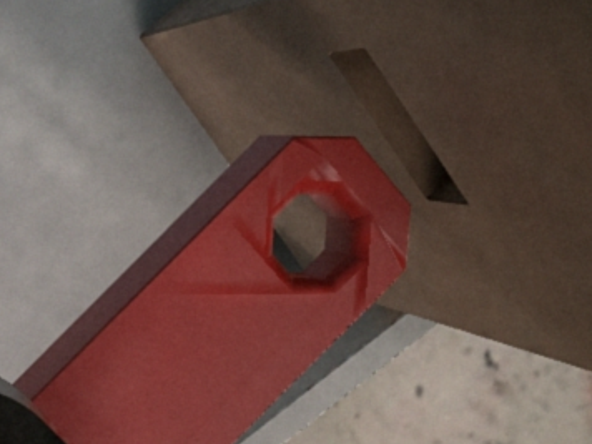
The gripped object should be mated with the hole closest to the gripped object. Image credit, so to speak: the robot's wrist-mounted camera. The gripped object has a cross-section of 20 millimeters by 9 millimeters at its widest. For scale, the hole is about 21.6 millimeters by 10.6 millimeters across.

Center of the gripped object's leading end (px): (364, 169)
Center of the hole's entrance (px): (397, 127)
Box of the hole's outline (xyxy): [327, 47, 469, 205]
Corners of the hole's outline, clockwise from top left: (327, 53), (364, 47), (469, 205), (427, 200)
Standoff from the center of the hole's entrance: 7.6 mm
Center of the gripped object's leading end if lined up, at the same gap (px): (344, 169)
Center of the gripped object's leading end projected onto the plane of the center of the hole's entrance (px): (419, 126)
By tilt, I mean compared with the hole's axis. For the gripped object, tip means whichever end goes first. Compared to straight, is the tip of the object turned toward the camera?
No
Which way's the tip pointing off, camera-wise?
Away from the camera.
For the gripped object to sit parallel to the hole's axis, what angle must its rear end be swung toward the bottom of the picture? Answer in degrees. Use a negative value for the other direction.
-7
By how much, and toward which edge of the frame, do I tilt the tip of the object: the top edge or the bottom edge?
7° toward the bottom edge
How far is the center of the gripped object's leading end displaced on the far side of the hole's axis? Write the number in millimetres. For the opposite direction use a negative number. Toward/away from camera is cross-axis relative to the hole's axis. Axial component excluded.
-5.7
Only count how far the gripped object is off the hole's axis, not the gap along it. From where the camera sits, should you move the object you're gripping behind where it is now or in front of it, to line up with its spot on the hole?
Behind
